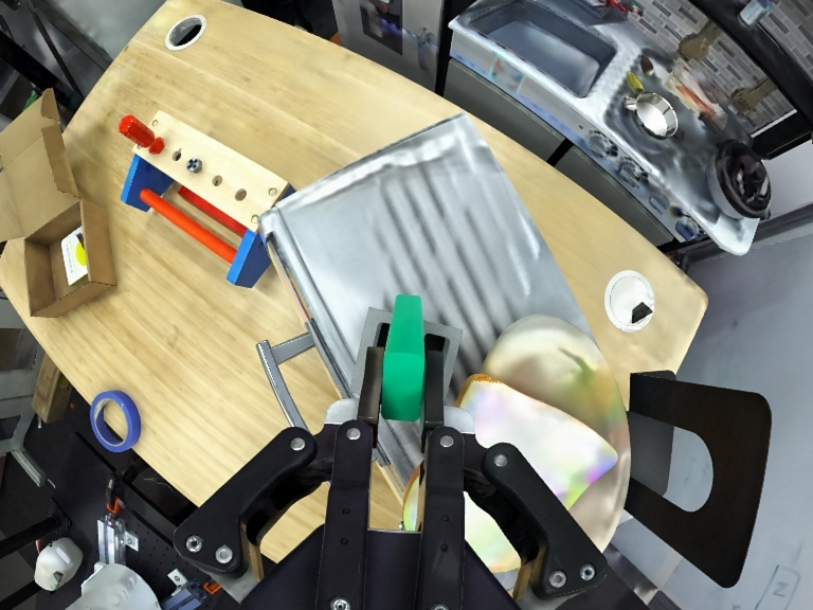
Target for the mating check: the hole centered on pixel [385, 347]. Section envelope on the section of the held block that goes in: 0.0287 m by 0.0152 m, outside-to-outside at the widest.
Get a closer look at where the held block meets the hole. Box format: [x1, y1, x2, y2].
[310, 230, 500, 420]
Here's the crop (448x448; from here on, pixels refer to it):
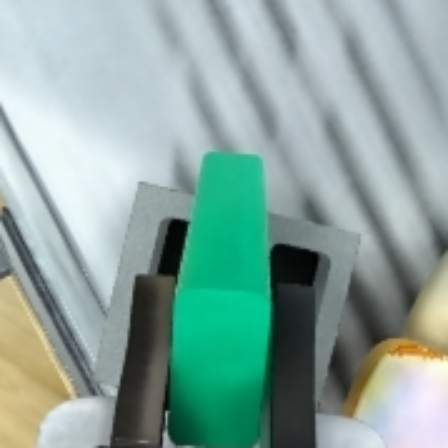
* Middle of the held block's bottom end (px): (229, 208)
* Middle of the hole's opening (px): (178, 277)
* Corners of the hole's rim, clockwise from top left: (162, 214), (222, 229), (195, 340), (135, 325)
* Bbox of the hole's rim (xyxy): [135, 214, 222, 340]
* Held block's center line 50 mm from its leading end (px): (224, 282)
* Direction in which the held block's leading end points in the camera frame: [0.02, -0.26, 0.97]
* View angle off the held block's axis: 17°
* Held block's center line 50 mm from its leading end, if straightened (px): (228, 203)
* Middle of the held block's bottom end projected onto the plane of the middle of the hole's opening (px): (229, 209)
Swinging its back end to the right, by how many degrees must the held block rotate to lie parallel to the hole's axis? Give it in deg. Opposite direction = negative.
1
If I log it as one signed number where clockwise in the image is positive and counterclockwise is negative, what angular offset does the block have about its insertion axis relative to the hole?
-9°
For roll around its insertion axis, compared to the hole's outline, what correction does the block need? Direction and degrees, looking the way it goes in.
Clockwise 9°
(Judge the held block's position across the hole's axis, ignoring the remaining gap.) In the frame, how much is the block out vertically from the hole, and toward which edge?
18 mm, toward the top edge
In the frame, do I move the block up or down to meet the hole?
down
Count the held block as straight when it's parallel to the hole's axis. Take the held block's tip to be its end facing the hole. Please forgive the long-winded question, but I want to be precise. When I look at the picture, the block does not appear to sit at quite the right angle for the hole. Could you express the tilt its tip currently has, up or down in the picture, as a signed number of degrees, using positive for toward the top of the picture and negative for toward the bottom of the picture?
+18°
